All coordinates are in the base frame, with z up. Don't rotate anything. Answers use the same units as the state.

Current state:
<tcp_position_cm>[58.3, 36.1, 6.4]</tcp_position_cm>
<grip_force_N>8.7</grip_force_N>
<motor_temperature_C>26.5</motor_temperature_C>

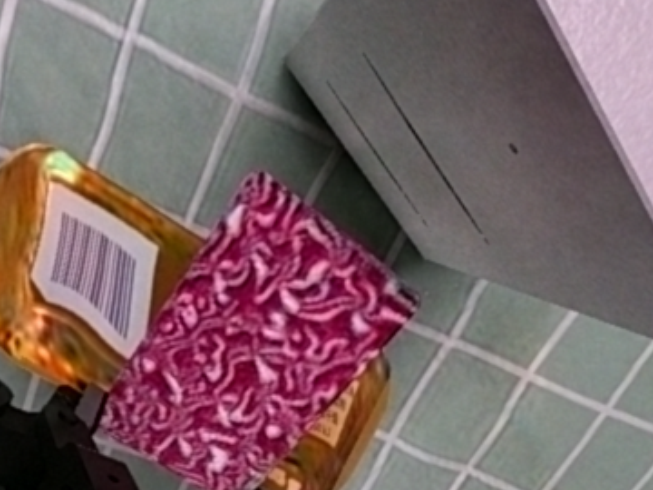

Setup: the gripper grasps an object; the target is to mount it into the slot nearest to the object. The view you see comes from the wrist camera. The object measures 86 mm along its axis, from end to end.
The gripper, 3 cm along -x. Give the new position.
[55.3, 36.1, 6.4]
